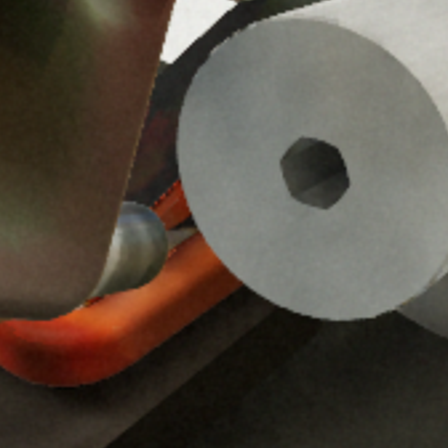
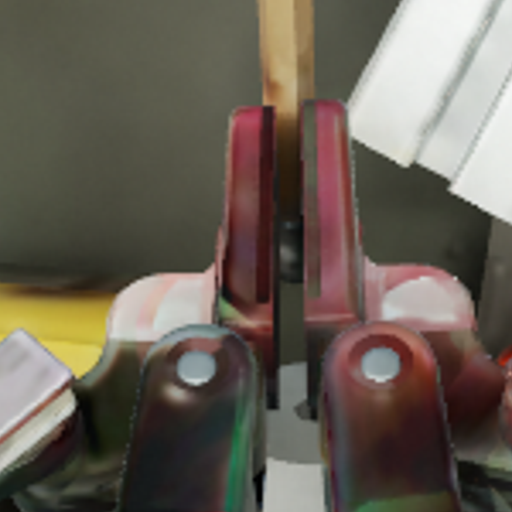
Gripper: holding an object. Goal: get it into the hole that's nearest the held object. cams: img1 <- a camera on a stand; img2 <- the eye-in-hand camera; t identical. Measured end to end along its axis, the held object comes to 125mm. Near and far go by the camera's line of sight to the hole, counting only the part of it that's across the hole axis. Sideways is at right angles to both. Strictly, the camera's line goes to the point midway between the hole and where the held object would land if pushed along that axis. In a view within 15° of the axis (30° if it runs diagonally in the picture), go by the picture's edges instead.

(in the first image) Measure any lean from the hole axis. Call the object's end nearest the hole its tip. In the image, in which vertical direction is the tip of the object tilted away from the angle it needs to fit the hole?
Down
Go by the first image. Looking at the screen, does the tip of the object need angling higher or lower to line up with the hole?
Higher
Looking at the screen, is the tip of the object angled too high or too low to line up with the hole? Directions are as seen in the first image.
Too low
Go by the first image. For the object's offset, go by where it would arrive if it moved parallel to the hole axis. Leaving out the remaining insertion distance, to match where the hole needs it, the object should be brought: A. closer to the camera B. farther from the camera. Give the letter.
B
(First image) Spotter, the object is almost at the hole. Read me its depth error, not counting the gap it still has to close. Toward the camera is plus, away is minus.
+5 mm
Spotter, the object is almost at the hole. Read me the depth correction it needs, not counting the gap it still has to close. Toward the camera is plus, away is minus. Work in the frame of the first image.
-5 mm
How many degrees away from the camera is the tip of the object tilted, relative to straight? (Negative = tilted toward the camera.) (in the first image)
7.5°
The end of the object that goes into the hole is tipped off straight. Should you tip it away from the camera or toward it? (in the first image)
toward
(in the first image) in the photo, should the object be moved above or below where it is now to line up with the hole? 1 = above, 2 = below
2
